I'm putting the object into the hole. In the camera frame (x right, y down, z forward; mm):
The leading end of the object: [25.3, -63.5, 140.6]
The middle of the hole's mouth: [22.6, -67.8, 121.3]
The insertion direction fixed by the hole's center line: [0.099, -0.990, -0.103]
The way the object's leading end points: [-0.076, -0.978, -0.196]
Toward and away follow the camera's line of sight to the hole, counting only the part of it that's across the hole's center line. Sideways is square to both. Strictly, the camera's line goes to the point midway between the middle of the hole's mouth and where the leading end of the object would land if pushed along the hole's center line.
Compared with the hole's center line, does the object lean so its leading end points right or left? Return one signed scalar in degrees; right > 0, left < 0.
-9.1

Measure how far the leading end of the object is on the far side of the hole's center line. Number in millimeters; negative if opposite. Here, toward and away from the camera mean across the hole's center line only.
19

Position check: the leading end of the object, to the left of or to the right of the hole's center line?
Right

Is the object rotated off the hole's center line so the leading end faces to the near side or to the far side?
Near side
